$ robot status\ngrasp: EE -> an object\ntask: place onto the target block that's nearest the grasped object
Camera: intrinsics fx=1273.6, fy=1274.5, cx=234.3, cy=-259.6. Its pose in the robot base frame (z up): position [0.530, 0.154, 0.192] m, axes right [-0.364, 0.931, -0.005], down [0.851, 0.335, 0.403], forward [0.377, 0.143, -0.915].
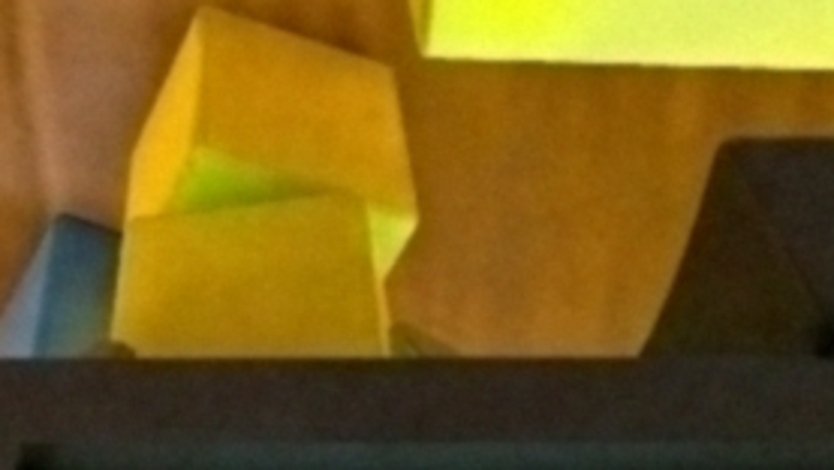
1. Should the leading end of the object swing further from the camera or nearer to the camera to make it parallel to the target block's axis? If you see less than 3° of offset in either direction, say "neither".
neither
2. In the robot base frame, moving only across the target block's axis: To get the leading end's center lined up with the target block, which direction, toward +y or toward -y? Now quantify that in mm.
-y, 1.2 mm
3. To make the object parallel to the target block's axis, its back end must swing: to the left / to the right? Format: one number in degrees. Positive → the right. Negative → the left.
1
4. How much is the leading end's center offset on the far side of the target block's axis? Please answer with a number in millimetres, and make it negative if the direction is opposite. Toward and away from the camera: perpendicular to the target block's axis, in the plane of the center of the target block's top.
2.6
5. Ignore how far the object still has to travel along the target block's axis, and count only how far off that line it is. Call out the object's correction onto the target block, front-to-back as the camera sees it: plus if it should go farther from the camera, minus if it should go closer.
-2.6 mm
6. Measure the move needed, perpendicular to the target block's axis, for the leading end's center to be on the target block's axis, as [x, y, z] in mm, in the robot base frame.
[-2.3, -1.2, 0.0]
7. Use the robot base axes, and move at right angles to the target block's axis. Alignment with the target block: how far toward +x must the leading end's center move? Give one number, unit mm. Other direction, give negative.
-2.3
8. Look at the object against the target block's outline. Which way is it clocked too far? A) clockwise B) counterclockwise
B
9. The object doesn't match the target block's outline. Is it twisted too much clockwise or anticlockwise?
anticlockwise
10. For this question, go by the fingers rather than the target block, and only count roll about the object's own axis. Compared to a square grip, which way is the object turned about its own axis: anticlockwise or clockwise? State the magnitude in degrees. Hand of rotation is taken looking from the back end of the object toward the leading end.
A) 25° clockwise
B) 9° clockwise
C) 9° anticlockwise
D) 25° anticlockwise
C
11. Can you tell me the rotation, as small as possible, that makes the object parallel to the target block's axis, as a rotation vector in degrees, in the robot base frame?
[0, -1, 0]
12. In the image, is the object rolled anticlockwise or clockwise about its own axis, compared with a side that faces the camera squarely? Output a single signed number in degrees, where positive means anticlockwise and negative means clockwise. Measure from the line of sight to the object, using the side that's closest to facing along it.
9
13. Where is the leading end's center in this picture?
(266, 293)
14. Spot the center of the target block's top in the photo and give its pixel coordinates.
(263, 270)
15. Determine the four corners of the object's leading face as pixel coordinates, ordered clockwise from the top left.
(124, 214), (366, 185), (398, 366), (173, 391)
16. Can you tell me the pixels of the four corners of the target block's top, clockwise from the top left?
(193, 146), (424, 218), (328, 381), (110, 319)
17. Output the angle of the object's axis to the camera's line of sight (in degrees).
48°
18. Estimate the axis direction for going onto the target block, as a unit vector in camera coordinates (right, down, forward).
[0.01, -0.40, 0.92]
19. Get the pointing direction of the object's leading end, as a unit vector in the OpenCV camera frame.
[0.02, -0.42, 0.91]
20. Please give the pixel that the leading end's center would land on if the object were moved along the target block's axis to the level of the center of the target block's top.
(265, 286)
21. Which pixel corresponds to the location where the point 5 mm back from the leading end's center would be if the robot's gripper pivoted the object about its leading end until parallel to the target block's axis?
(266, 326)
